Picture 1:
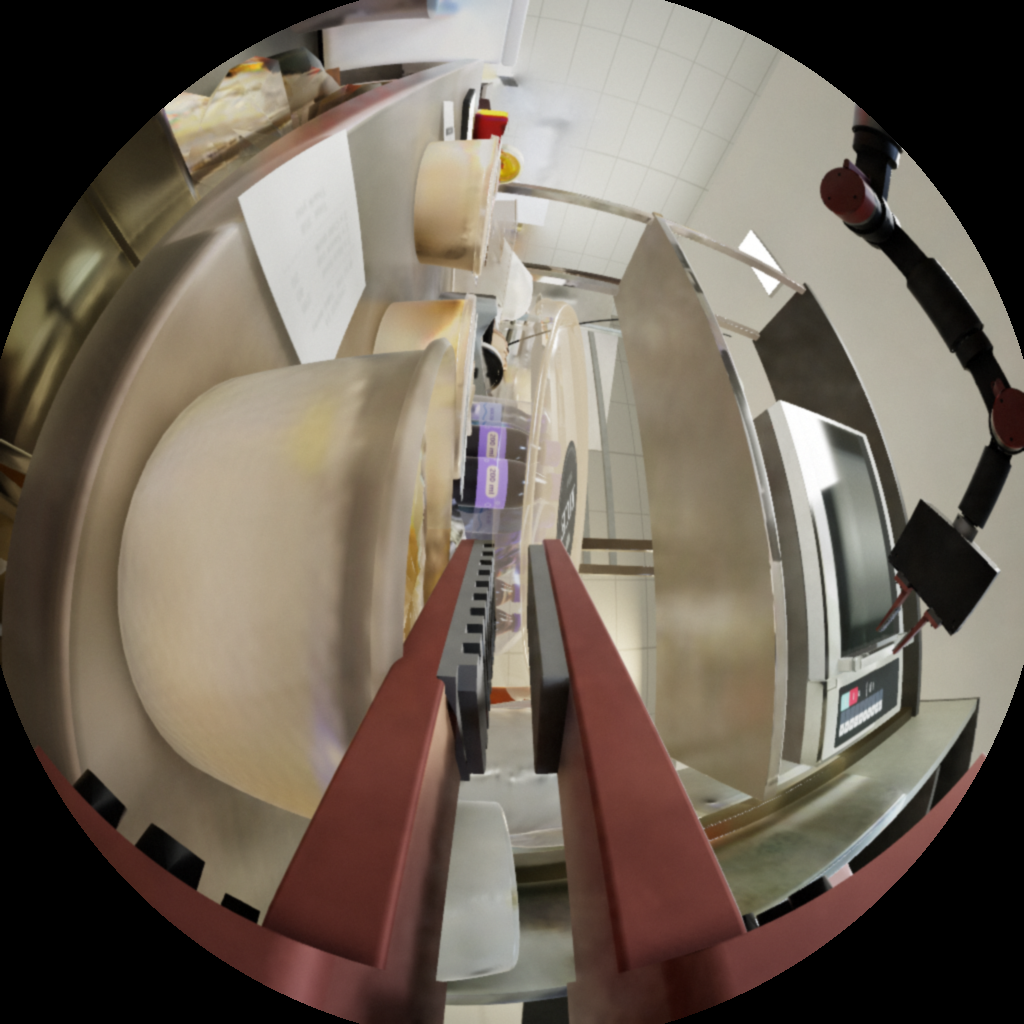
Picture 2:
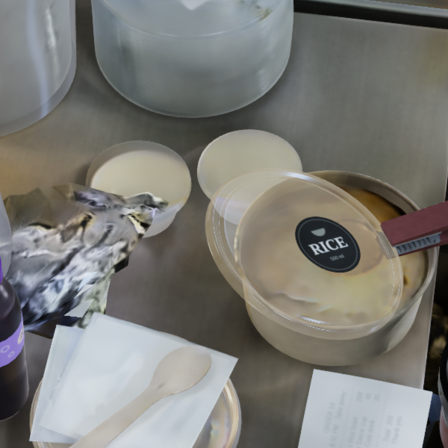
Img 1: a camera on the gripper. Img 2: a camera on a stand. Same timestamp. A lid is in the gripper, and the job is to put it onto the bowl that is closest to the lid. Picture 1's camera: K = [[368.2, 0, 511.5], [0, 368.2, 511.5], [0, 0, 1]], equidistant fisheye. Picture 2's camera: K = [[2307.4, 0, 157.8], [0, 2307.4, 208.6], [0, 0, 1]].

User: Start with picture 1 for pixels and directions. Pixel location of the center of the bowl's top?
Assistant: (439, 598)

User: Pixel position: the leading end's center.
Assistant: (555, 501)

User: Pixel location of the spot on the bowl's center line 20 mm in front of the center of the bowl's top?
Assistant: (505, 601)

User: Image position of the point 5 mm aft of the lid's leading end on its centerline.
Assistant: (568, 502)

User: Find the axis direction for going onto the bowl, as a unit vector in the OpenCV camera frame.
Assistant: [-0.99, -0.06, -0.13]

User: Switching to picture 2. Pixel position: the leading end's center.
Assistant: (304, 253)

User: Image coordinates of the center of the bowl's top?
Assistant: (335, 247)

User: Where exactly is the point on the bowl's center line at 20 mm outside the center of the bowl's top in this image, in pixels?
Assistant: (336, 230)

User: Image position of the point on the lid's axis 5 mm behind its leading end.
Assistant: (307, 248)

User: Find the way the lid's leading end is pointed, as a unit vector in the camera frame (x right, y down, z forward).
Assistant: [-0.37, 0.64, 0.68]

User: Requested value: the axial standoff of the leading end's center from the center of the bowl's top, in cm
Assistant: 4.1 cm

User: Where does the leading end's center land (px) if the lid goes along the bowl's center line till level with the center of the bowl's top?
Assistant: (302, 288)

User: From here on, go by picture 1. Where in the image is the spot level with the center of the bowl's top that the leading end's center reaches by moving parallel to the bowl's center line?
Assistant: (448, 494)

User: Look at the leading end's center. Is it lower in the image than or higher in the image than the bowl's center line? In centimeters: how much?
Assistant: Higher, 3.5 cm

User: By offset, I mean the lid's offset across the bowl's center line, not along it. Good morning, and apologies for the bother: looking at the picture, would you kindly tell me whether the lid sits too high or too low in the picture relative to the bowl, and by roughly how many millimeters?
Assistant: Too high, by 35 mm

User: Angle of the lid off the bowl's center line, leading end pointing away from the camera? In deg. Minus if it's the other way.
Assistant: 23

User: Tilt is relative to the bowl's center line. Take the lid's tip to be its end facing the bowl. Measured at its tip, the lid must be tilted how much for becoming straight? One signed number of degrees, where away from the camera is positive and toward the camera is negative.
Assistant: -23°

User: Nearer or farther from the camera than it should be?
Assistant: farther

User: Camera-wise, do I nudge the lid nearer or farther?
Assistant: nearer
